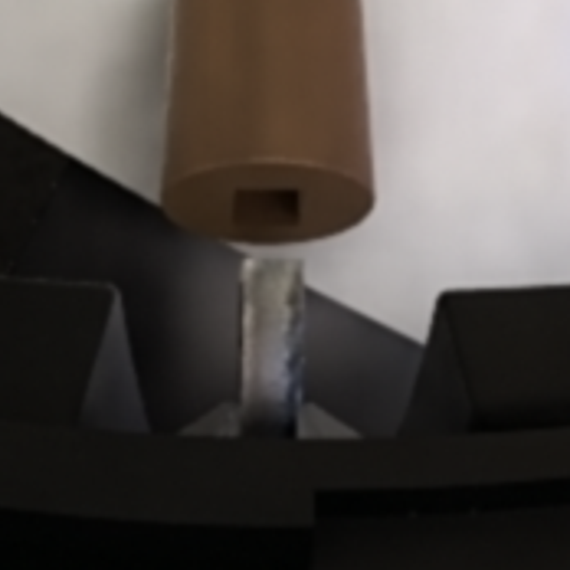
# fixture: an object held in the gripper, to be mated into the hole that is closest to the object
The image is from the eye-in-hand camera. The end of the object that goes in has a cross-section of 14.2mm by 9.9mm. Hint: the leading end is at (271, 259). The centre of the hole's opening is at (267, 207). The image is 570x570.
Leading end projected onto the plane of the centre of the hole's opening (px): (271, 211)
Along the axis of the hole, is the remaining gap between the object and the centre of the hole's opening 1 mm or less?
No
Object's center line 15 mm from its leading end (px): (269, 346)
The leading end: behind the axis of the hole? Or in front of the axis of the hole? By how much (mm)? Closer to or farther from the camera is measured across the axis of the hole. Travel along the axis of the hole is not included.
2 mm behind
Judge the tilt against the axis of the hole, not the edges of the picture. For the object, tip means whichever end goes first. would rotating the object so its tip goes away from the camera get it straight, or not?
yes
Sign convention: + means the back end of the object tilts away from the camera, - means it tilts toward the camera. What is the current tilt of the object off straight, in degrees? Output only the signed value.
+16
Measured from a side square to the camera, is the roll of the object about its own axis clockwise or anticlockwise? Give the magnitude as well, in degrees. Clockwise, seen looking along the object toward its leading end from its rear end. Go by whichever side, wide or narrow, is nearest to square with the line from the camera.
3° clockwise
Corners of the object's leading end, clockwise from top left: (243, 256), (303, 257), (297, 262), (241, 261)
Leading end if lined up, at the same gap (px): (267, 256)
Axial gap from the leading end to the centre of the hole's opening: 9 mm
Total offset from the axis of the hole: 2 mm
